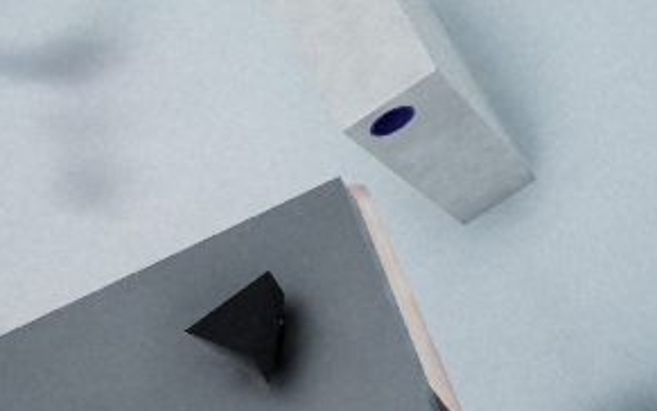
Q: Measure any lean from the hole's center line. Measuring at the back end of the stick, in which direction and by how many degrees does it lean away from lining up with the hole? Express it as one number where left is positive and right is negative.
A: +5°

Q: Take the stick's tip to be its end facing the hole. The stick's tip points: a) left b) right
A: b

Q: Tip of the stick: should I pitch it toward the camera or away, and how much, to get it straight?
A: Toward, 6°

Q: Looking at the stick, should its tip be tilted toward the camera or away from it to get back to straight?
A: toward

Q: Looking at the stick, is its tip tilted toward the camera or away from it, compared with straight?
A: away

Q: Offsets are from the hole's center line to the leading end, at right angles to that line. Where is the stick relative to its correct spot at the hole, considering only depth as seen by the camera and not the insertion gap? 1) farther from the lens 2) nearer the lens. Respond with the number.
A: 2

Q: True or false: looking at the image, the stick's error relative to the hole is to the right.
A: False
